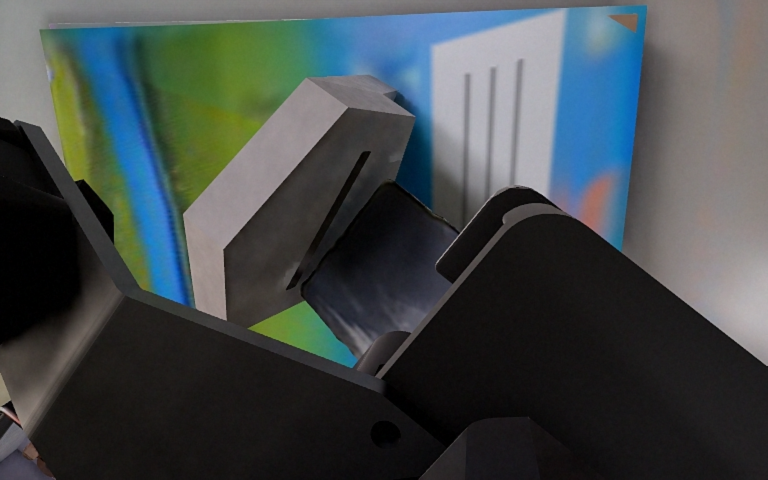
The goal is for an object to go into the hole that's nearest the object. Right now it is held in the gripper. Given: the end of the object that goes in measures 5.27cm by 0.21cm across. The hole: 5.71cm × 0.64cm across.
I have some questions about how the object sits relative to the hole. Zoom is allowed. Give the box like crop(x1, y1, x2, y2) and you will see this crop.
crop(210, 90, 510, 390)
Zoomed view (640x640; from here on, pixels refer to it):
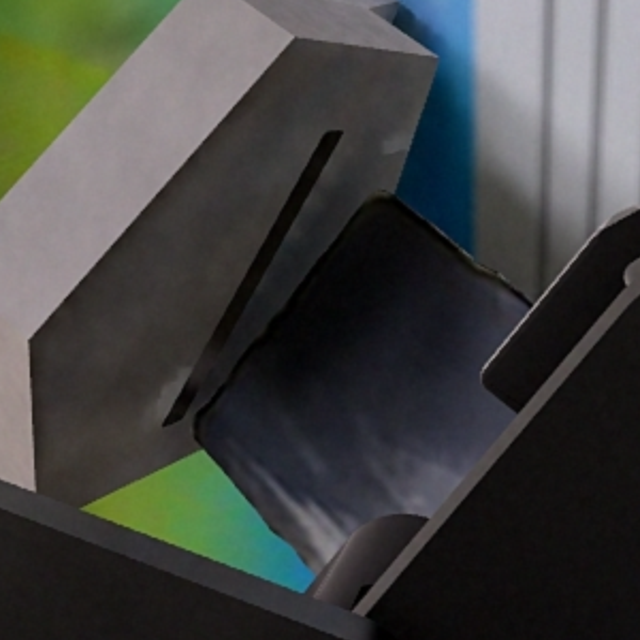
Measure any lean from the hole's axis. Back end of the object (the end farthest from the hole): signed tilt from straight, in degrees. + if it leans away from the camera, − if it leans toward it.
2.6°
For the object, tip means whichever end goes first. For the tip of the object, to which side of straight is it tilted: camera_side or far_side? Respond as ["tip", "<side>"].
["tip", "camera_side"]
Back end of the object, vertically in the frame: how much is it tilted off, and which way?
3.4°, down
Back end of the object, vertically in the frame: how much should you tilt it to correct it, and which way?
3.4°, up
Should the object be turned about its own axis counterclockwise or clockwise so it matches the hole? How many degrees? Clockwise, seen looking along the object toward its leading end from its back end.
counterclockwise, 9.5 degrees
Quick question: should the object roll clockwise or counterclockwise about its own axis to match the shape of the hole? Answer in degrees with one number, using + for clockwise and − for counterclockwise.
-9.5
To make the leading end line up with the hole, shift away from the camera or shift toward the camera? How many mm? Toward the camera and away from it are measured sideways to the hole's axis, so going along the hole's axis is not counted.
toward, 4.1 mm
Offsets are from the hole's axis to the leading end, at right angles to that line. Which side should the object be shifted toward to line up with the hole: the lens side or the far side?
the lens side
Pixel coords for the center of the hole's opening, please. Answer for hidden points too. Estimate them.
(247,286)
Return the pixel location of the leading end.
(275,309)
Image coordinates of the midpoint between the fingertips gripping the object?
(566,580)
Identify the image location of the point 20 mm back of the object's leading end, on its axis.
(368,392)
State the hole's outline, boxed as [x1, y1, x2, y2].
[159, 130, 345, 429]
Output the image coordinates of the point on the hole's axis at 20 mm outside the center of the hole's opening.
(345,364)
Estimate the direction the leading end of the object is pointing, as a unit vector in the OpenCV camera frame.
[-0.73, -0.65, 0.21]
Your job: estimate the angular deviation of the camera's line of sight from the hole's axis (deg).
69.4 degrees
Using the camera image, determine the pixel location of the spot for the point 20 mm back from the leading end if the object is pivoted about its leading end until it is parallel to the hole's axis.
(372,386)
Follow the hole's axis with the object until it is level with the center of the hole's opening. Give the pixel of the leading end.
(254,292)
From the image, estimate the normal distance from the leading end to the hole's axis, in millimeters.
4.1 mm
